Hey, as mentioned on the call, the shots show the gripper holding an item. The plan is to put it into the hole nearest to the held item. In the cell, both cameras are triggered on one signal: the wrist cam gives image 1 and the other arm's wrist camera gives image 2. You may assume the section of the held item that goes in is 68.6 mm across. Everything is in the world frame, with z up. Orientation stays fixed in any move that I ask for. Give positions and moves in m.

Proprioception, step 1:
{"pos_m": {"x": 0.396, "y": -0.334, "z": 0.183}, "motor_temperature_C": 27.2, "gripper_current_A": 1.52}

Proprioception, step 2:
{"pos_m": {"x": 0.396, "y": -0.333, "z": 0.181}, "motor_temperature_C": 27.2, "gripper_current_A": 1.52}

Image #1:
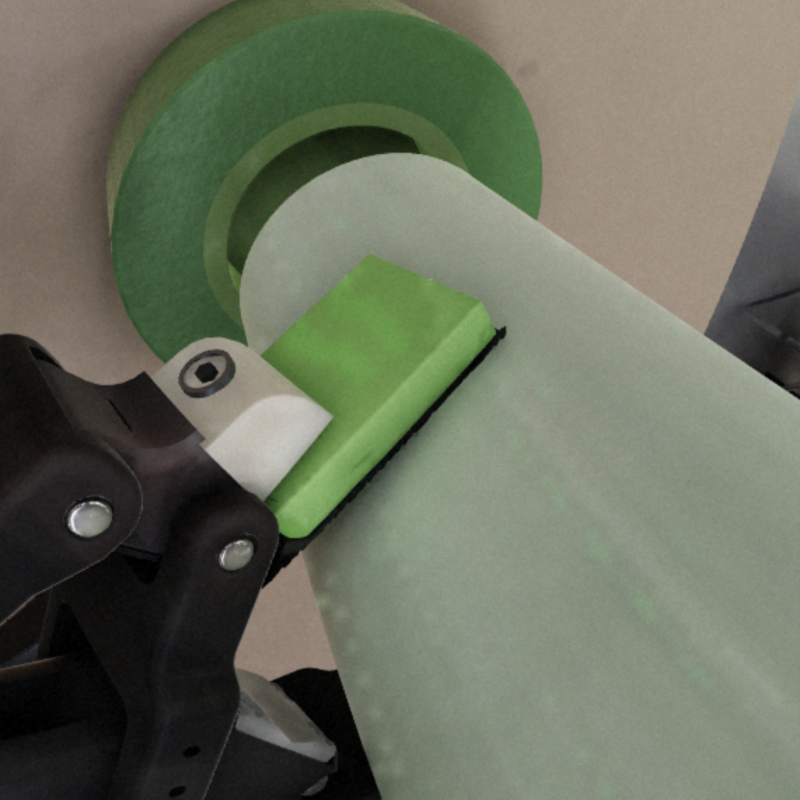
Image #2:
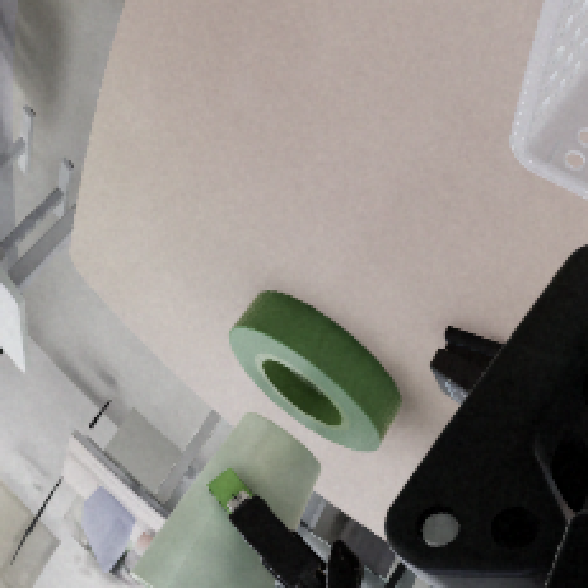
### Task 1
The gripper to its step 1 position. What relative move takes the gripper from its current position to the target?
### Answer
{"x": 0.000, "y": -0.001, "z": 0.002}
